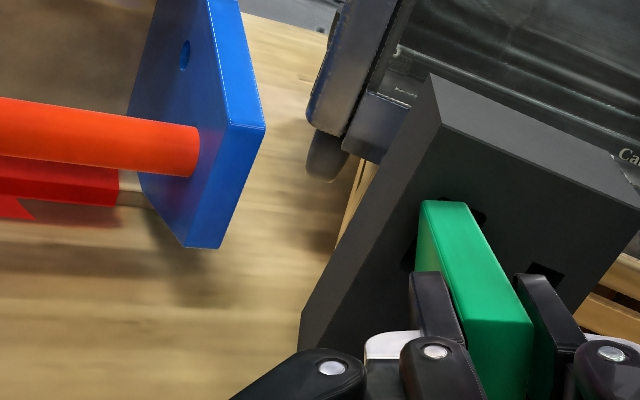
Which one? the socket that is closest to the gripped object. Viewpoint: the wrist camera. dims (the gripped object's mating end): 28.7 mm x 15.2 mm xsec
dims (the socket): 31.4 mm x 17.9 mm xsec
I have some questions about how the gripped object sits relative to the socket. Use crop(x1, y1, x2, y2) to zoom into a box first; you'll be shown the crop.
crop(270, 40, 630, 400)
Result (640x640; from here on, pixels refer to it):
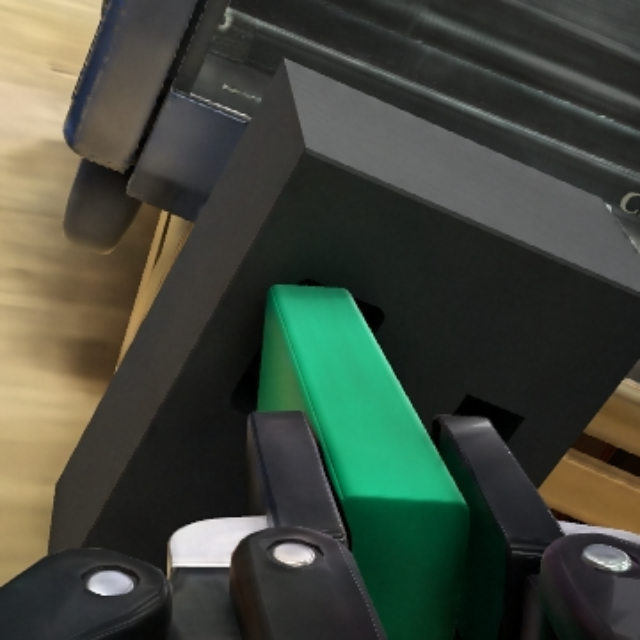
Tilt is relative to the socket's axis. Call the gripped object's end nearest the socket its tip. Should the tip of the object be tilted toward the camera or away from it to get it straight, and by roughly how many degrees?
Toward the camera, 13°
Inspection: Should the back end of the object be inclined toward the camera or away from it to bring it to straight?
The back end should be inclined 13° away from the camera.
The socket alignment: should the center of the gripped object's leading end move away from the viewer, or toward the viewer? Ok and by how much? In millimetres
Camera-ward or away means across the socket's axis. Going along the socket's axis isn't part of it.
Away, 2.3 mm
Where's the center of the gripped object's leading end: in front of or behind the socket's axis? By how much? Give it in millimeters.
In front, 2.3 mm
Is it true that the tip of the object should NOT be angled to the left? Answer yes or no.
yes
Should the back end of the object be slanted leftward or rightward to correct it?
It should be slanted leftward.
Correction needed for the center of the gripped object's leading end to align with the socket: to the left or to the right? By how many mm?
Right, 0.4 mm
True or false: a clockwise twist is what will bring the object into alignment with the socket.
True
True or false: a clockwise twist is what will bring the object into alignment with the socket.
True
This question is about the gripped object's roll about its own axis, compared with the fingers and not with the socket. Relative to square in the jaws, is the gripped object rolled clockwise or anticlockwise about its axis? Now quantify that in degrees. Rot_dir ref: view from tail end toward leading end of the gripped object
Clockwise, 2 degrees
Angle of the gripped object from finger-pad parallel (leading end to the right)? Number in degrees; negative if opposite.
1
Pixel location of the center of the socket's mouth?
[304, 360]
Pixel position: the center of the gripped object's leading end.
[302, 360]
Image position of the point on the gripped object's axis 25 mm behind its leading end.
[319, 409]
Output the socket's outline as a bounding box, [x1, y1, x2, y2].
[224, 275, 389, 439]
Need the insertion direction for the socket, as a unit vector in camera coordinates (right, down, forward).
[0.05, -0.49, 0.87]
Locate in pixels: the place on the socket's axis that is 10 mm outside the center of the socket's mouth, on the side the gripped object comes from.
[310, 390]
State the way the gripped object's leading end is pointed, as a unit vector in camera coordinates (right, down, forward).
[0.05, -0.27, 0.96]
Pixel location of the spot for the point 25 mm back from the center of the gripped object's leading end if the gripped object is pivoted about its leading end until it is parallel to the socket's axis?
[316, 441]
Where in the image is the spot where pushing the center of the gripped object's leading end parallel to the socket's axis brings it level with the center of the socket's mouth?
[300, 350]
